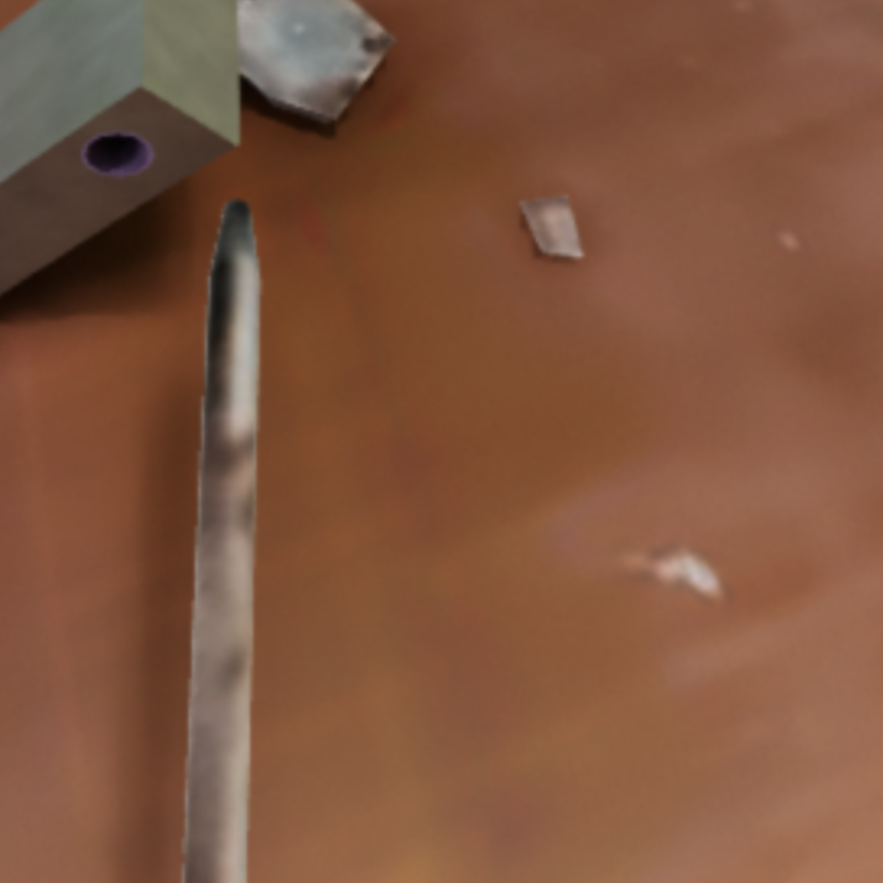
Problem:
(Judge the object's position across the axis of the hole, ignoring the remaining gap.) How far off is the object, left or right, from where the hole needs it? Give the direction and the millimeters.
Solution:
14.6 mm right
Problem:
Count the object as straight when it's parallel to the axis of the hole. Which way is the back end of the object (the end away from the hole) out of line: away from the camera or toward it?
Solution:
Toward it
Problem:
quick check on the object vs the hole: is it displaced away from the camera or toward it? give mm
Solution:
toward the camera, 2.4 mm
